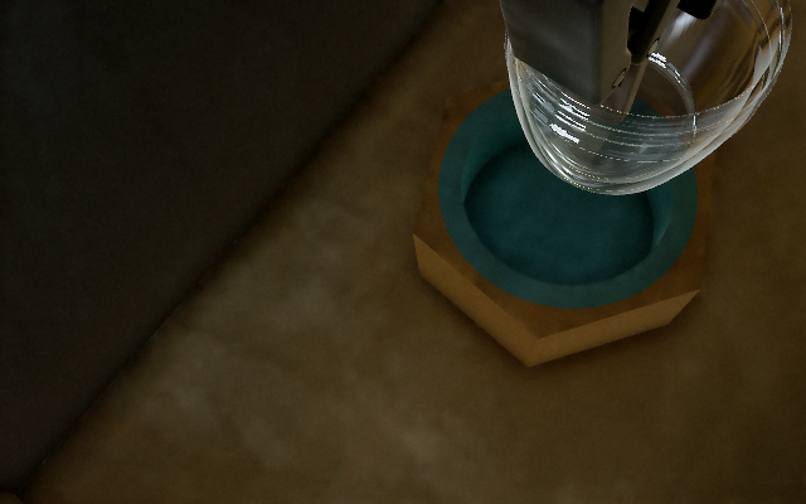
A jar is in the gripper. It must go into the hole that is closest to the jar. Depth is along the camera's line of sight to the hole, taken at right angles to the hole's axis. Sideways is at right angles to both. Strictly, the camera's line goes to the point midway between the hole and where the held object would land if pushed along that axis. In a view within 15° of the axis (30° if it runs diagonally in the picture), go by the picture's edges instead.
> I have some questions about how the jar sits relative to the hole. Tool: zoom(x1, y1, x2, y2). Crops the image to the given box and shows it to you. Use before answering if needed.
zoom(330, 0, 780, 450)
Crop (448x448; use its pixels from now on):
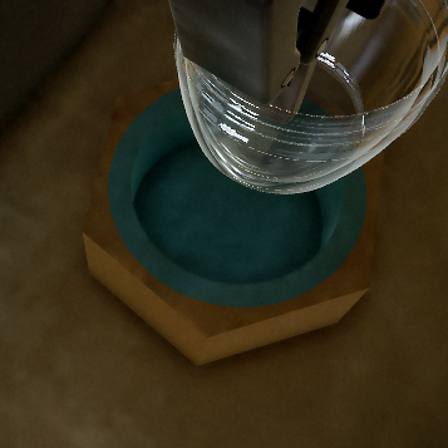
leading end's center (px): (276, 120)
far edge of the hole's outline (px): (262, 99)
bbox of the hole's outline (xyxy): [131, 96, 342, 283]
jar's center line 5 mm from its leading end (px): (279, 113)
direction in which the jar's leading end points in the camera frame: [0.05, 0.38, 0.92]
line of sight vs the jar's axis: 34.2 degrees
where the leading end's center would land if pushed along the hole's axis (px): (271, 136)
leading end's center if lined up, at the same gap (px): (239, 170)
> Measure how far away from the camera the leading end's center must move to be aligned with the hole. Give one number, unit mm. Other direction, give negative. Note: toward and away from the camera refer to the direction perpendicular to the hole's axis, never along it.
-25.2
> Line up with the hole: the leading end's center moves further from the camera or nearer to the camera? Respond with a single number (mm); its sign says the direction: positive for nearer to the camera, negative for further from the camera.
25.2
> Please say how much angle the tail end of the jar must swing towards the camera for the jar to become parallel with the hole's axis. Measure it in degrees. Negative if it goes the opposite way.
1.6
